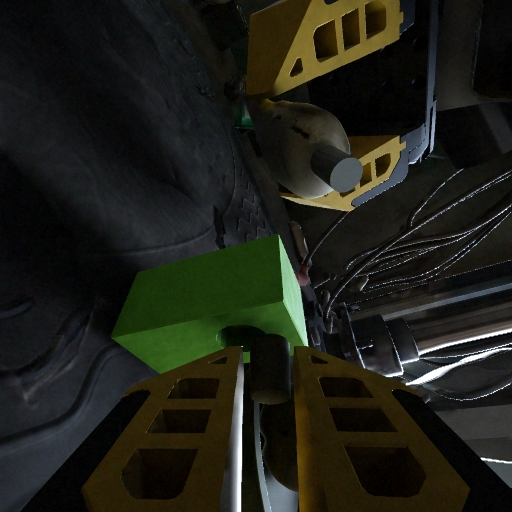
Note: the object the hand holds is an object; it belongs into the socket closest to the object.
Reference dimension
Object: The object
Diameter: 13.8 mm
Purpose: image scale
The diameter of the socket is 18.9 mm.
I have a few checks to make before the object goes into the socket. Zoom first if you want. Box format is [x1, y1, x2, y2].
[190, 280, 350, 440]
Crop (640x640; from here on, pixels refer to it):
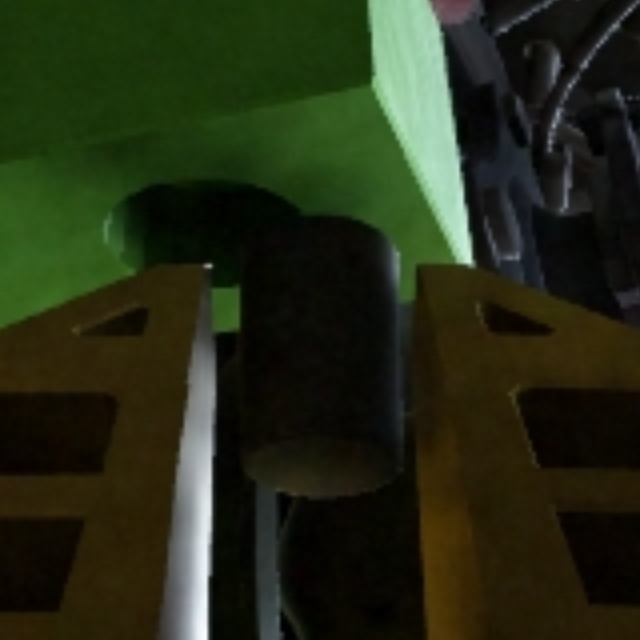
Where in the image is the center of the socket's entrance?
x=207, y=236
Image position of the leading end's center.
x=318, y=254
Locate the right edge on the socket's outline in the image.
x=312, y=237
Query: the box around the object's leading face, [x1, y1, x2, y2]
[240, 211, 397, 294]
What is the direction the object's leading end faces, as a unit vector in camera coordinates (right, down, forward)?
[0.02, -0.68, 0.74]
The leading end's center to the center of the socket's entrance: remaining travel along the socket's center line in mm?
3 mm
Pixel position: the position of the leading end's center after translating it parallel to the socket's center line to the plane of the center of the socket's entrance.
x=317, y=223
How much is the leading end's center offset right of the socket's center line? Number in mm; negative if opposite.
+10
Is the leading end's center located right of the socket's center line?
Yes
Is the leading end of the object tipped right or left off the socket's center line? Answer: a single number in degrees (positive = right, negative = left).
+1
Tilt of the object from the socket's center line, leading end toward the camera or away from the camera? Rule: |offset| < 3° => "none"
none
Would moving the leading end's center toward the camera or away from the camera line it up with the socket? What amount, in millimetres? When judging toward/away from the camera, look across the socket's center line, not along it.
Away, 2 mm
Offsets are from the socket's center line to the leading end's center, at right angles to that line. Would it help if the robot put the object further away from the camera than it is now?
Yes
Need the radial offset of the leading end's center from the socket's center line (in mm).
10 mm
